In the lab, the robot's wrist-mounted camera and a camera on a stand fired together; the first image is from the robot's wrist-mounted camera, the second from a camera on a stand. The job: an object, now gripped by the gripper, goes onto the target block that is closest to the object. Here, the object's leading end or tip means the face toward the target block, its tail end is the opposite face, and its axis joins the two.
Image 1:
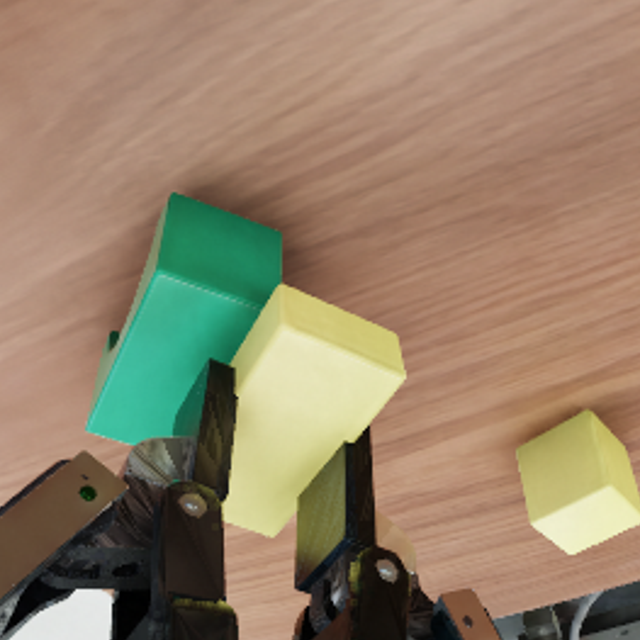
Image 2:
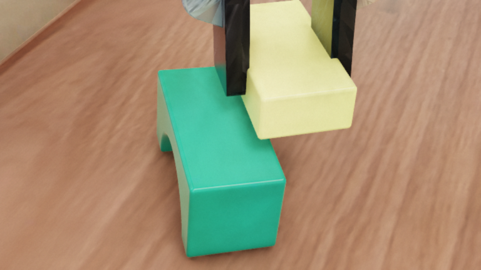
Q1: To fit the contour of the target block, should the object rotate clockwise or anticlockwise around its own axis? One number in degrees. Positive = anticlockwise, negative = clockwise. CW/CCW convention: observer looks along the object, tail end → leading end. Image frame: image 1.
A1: 1

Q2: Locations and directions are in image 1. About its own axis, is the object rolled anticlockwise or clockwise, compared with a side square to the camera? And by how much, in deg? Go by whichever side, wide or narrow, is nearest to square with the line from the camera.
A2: clockwise, 25°

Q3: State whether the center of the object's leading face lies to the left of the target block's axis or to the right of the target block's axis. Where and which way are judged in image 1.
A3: right

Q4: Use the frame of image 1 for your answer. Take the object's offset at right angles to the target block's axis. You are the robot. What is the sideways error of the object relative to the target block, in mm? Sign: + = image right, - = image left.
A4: +24.6 mm

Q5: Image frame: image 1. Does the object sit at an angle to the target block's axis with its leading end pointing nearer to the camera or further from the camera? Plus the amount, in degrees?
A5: further, 6°

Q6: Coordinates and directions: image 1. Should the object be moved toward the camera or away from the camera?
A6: away from the camera

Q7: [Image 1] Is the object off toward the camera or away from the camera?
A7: toward the camera
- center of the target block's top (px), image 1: [172, 378]
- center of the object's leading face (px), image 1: [276, 400]
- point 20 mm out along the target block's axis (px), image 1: [163, 445]
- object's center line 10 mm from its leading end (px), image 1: [275, 431]
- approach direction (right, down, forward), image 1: [0.07, -0.75, 0.66]
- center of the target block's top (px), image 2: [217, 120]
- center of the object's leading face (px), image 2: [279, 83]
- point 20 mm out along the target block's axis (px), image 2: [221, 68]
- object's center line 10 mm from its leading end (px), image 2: [280, 56]
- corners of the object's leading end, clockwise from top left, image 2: [218, 44], [296, 35], [352, 129], [258, 141]
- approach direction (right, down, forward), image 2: [-0.08, 0.76, 0.64]
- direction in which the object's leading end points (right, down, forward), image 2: [0.00, 0.81, 0.58]
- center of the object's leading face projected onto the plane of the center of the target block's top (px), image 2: [277, 96]
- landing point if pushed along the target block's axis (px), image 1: [277, 383]
